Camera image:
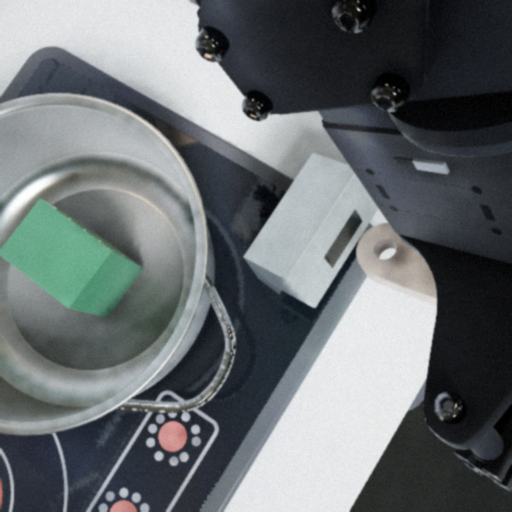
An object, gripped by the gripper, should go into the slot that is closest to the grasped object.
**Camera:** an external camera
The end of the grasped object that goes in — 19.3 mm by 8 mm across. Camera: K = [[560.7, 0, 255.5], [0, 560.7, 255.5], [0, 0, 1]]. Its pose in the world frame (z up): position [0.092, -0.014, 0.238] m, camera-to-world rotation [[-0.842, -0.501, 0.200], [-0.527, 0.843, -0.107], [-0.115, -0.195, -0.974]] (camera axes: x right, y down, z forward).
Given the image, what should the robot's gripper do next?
Move the object 1 mm toward the bottom of the picture and 2 mm to the far side. Then guide it straight in.
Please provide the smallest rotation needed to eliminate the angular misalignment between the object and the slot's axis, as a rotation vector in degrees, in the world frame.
[0, 1, 0]
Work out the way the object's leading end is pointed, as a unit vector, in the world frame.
[0.92, 0.01, -0.40]
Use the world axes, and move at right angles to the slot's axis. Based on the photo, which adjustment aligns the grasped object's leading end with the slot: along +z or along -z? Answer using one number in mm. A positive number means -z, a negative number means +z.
2
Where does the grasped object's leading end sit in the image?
[363, 243]
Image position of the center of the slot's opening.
[343, 238]
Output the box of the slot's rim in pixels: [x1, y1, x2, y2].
[323, 208, 362, 268]
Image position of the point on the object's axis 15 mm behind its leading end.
[402, 259]
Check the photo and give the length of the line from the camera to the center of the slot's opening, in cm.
19.9 cm
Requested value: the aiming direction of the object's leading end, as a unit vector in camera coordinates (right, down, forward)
[-0.73, -0.37, 0.57]
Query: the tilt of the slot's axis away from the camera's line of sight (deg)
62°
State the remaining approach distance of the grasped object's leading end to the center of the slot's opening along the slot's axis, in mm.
8 mm
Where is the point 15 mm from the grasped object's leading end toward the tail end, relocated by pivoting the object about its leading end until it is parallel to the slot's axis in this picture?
[401, 260]
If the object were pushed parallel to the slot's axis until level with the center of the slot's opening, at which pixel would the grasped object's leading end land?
[343, 234]
